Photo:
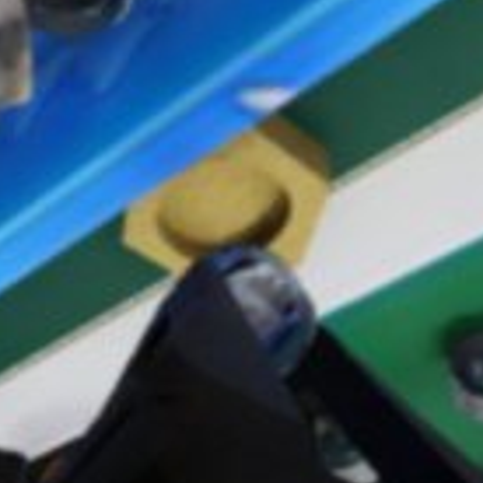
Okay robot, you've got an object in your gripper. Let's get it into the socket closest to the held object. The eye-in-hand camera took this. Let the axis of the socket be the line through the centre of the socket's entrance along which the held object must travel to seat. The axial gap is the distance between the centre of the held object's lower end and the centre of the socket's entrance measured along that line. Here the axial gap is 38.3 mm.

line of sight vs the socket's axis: 41.6°

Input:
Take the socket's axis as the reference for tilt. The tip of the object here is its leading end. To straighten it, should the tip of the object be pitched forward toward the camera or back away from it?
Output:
The tip should be pitched forward toward the camera.
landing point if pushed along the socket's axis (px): (233, 186)
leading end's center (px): (235, 308)
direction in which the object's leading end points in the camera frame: [-0.14, -0.49, 0.86]

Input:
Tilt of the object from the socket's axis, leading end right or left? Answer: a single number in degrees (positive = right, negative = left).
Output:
-10.0

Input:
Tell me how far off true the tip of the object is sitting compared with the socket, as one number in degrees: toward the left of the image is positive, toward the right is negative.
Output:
10.0°

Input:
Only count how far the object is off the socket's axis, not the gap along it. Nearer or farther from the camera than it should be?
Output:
nearer

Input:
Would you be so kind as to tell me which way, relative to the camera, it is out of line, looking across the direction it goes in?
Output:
Toward the camera
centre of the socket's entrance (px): (222, 215)
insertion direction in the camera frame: [0.02, -0.78, 0.62]
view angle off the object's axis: 28.1°
